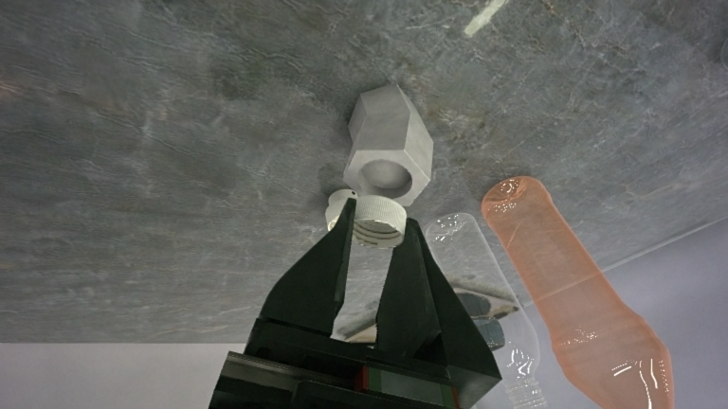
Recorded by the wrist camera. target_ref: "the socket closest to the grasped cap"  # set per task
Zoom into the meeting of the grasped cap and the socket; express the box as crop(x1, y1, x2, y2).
crop(330, 150, 440, 260)
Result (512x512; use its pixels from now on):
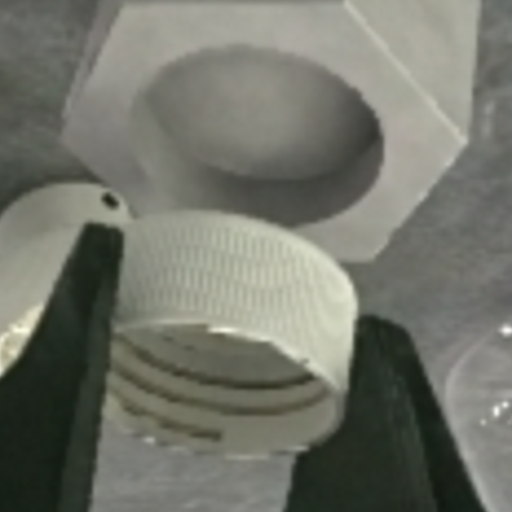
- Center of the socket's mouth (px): (254, 142)
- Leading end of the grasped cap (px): (223, 281)
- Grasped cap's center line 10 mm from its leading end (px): (208, 360)
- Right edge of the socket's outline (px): (381, 168)
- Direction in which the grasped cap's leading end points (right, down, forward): [0.18, -0.83, 0.53]
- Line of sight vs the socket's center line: 46 deg
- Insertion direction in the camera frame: [0.19, -0.75, 0.63]
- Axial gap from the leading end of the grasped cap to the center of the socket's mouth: 0.022 m
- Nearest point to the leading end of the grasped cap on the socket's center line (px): (225, 281)
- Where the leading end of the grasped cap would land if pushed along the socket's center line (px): (252, 142)

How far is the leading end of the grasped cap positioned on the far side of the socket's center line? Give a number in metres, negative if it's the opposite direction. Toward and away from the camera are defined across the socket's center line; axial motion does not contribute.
0.000

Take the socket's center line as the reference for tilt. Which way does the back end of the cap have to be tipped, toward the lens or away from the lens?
Toward the lens

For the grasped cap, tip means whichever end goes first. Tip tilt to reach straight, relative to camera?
7° away from the camera.
